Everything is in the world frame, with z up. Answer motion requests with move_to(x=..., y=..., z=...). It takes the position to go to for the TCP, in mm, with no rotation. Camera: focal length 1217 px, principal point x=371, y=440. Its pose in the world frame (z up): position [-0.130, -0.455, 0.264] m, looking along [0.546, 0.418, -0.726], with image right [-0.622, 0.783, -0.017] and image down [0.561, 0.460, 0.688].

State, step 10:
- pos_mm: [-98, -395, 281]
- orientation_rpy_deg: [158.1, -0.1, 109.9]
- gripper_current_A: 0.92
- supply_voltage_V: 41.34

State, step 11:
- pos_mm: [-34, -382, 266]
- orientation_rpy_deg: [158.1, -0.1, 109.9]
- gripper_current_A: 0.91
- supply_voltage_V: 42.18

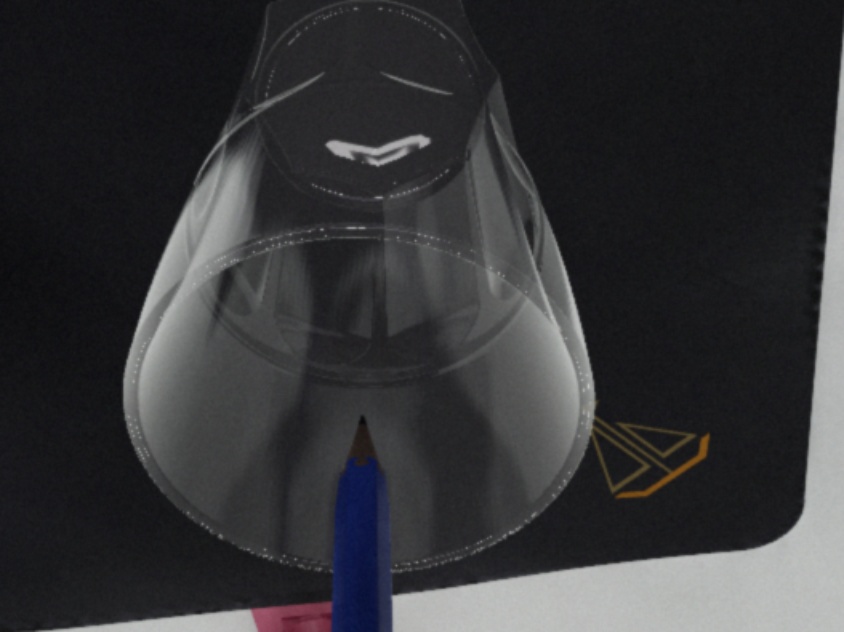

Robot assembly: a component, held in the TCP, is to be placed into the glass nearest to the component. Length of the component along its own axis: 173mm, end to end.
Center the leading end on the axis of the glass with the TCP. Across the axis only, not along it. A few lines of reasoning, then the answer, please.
Now at [-34, -382, 266]
Move by [5, 3, 0]
x: -34 + 5 = -29
y: -382 + 3 = -379
z: 266 + 0 = 266
So: move_to(x=-29, y=-379, z=266)
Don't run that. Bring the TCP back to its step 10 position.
move_to(x=-98, y=-395, z=281)
